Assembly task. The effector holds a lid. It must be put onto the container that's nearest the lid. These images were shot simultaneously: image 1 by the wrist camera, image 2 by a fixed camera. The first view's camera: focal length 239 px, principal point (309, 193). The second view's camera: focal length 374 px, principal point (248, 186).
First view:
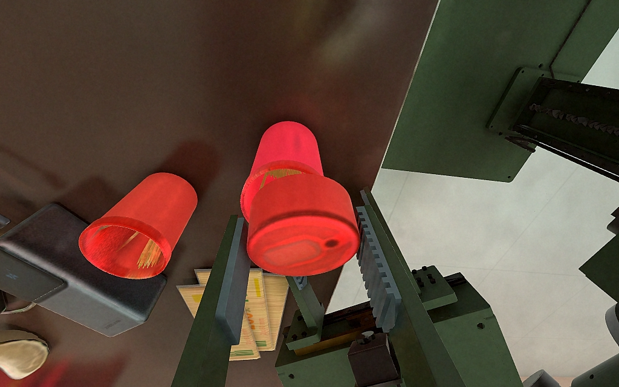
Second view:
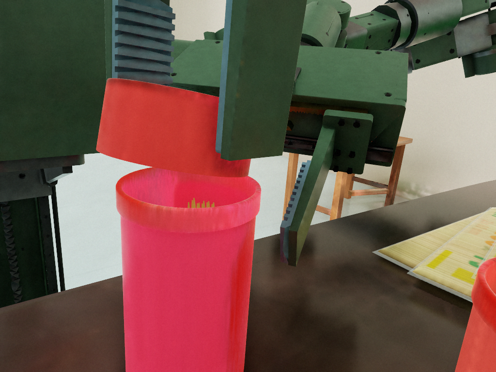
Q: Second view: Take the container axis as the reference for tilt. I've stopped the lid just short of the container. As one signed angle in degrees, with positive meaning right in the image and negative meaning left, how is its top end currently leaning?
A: 8°
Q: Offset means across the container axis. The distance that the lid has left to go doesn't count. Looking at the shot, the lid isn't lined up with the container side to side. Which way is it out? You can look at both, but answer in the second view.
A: Left
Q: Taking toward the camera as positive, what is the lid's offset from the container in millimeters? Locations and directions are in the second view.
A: -6.3 mm
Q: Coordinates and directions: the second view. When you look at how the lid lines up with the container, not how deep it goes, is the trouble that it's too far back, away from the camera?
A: Yes
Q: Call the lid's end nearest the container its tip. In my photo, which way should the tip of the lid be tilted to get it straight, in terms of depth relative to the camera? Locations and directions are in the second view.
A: Away from the camera
